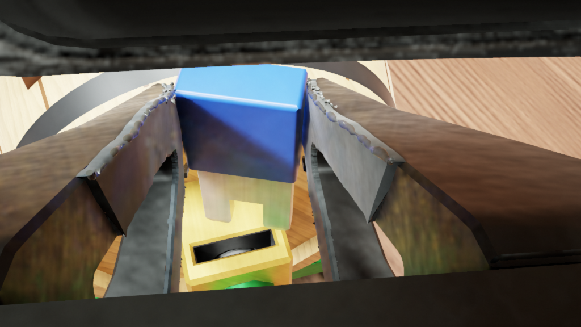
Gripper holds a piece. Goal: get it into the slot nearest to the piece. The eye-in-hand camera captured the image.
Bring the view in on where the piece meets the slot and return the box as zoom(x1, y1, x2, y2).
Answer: zoom(130, 37, 420, 327)
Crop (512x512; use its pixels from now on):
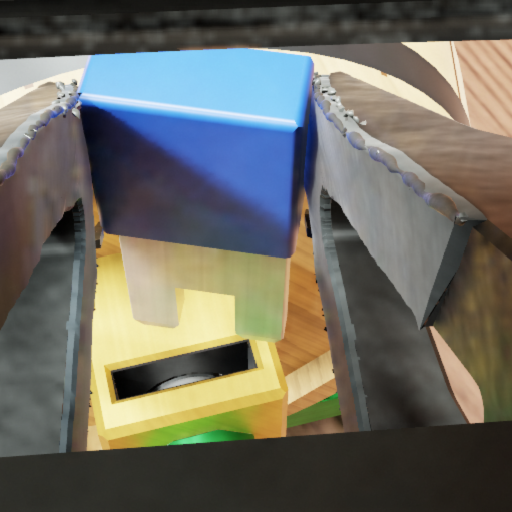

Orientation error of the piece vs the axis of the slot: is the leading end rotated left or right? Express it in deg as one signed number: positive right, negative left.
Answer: 0

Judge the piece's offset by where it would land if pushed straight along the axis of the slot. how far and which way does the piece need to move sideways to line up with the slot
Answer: 4.3 mm left

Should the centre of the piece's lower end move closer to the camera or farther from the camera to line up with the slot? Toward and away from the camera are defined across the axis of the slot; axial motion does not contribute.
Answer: farther

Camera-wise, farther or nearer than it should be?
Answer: Nearer

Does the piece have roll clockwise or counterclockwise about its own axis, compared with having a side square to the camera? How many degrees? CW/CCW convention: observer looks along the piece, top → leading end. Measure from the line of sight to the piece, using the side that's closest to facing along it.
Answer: clockwise, 13°

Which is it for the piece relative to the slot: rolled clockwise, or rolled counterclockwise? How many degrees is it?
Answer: clockwise, 23°

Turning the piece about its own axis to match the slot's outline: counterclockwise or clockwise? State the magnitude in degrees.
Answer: counterclockwise, 23°
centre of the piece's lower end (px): x=210, y=327
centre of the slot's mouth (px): x=183, y=366
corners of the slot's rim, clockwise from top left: x=108, y=367, x=250, y=334, x=259, y=366, x=115, y=400
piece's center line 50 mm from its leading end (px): x=196, y=80
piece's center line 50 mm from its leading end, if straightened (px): x=192, y=79
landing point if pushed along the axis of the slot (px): x=214, y=376
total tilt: 0°
